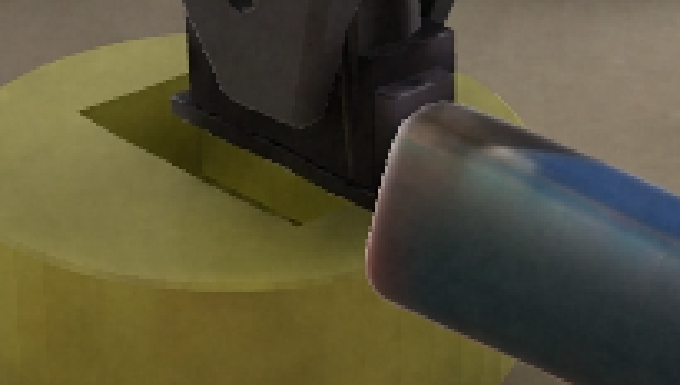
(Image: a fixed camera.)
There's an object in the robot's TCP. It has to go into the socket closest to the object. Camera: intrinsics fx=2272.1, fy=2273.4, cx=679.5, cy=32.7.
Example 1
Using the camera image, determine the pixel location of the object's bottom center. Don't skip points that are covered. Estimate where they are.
x=329, y=143
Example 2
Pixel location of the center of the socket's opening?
x=245, y=142
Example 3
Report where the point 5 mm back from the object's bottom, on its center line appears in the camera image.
x=329, y=106
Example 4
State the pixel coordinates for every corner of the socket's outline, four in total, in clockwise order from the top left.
x=72, y=113, x=202, y=67, x=423, y=172, x=294, y=228
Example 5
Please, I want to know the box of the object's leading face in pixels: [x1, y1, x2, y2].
[167, 74, 498, 222]
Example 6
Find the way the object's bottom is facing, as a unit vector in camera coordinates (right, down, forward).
[-0.06, 0.92, 0.39]
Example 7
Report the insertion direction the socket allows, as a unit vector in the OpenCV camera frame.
[-0.07, 0.92, 0.39]
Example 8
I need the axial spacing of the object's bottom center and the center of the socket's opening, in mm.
4.8 mm
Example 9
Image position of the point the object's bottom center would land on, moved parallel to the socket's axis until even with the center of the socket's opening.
x=329, y=177
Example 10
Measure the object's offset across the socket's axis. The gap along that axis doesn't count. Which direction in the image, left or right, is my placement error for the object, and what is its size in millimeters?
Right, 10.6 mm
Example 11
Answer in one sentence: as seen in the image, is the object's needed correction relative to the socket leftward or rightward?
Its needed correction is leftward.
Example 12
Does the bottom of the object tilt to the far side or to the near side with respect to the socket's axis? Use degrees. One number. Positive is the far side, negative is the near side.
-0.5
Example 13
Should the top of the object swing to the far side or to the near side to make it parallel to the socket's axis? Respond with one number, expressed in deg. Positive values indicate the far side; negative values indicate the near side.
-0.5
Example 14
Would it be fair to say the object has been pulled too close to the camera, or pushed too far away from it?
pulled
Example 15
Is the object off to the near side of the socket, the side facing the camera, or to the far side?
near
